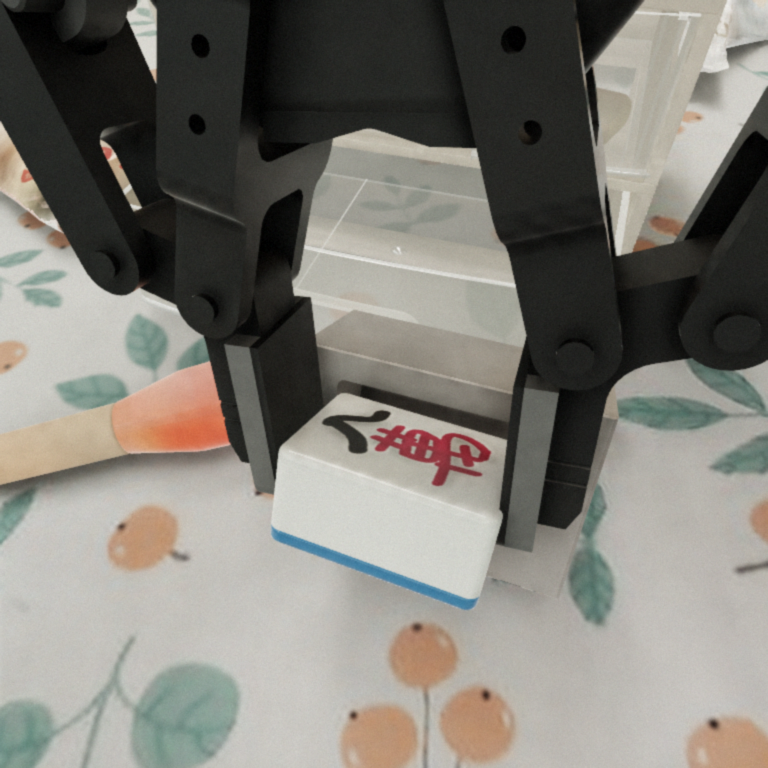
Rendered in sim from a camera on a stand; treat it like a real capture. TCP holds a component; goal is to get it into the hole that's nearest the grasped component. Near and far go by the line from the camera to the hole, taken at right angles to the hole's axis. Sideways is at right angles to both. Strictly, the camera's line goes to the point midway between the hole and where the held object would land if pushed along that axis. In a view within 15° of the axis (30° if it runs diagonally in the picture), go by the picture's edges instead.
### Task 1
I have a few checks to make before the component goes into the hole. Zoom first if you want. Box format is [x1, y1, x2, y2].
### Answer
[160, 320, 530, 690]
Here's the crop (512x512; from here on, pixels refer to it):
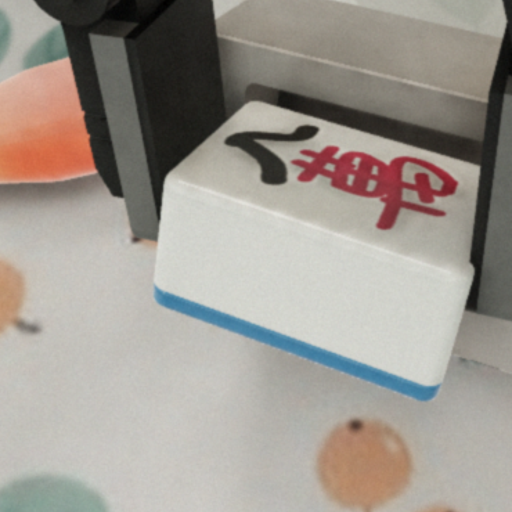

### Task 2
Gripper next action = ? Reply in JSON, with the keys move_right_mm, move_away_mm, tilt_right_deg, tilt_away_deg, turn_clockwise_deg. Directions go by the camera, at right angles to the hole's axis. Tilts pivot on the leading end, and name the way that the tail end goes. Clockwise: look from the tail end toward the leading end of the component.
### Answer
{"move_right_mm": -1.0, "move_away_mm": -1.3, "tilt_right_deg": 1, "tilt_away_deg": 1, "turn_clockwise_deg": -1}

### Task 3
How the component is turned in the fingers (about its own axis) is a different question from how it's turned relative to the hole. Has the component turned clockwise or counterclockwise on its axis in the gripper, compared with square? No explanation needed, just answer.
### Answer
clockwise

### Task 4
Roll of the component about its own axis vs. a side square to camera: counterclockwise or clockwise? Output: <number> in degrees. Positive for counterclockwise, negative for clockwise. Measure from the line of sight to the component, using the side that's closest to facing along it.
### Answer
16

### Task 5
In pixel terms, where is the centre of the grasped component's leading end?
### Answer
(358, 186)

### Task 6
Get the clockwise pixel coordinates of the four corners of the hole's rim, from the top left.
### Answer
(246, 81), (504, 147), (473, 265), (234, 194)

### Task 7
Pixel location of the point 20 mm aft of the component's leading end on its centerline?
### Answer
(322, 246)

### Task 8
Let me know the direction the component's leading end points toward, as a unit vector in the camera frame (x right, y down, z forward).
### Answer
[0.31, -0.33, 0.89]

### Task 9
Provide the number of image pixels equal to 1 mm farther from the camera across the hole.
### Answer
5.1

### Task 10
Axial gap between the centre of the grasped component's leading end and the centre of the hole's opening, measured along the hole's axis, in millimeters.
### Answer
2.0 mm

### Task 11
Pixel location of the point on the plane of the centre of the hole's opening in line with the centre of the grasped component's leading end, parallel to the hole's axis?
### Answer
(361, 181)

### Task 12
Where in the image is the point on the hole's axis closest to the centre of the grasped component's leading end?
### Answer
(356, 178)

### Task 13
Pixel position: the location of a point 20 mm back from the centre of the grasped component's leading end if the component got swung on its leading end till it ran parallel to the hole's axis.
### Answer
(323, 248)
